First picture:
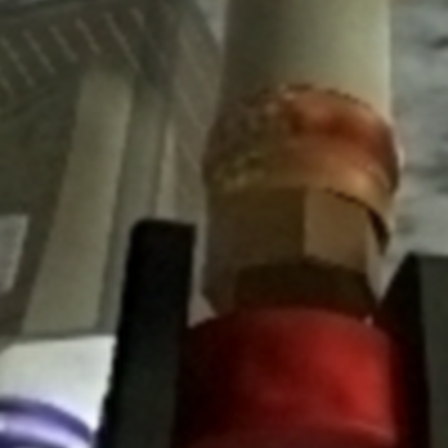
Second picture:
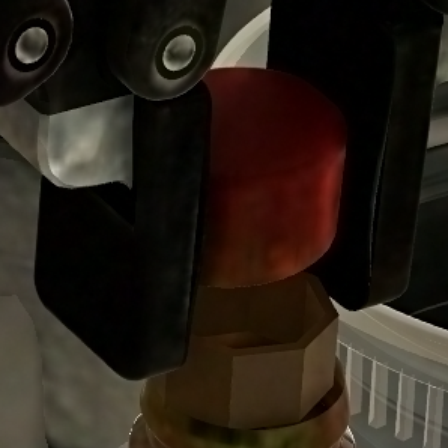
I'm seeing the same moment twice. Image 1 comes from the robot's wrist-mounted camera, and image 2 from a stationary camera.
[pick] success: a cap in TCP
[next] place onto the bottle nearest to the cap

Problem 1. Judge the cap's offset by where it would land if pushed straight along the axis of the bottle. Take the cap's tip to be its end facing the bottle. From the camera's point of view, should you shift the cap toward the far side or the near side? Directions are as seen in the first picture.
The far side

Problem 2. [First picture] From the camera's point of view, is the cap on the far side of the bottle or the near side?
The near side
